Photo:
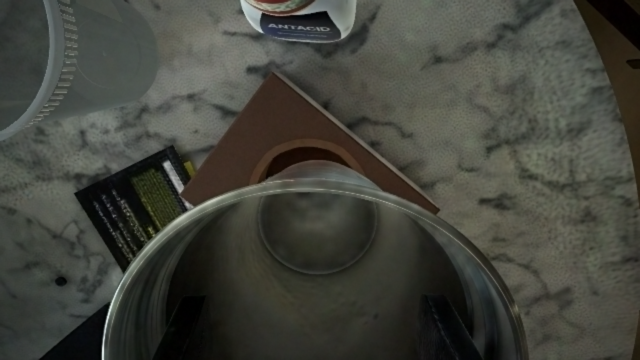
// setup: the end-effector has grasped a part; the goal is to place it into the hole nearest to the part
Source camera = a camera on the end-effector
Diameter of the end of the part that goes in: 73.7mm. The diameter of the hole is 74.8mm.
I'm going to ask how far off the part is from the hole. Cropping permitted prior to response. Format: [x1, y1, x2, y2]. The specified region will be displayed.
[130, 20, 470, 360]
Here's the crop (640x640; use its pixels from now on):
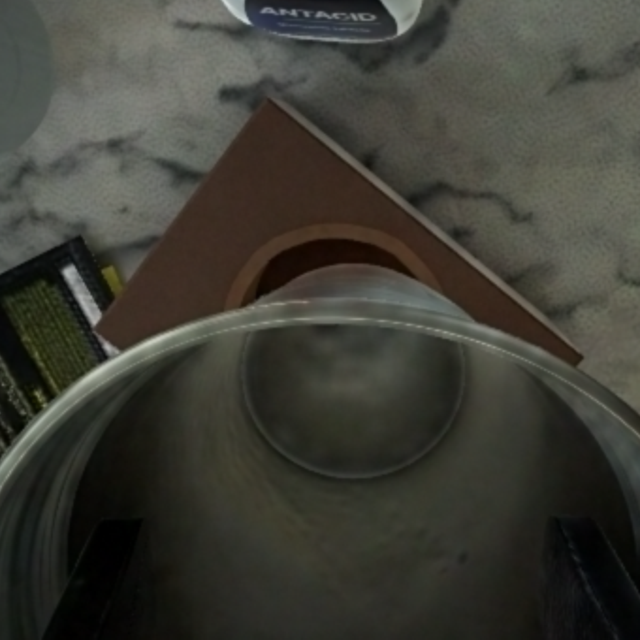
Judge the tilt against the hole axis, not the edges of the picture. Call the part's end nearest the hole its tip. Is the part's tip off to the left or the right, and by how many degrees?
The left, 1.6°
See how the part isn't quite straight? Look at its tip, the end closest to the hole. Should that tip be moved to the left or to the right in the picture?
Right
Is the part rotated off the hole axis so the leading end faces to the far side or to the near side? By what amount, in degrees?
Far side, 0.4 degrees
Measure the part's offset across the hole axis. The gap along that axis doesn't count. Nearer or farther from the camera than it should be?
nearer
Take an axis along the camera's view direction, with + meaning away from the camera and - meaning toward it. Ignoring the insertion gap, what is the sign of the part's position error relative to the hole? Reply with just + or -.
-
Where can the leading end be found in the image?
[355, 370]
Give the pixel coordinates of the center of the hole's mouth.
[336, 337]
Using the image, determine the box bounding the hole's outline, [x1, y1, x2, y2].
[236, 238, 437, 431]
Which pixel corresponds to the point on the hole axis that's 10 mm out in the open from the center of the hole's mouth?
[334, 345]
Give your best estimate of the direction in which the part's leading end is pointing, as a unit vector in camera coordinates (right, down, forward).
[0.00, -0.22, 0.97]
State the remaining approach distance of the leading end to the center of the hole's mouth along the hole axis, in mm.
56.6 mm
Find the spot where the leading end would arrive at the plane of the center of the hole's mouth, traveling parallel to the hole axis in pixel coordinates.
[360, 321]
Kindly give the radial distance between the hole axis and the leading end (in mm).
10.9 mm
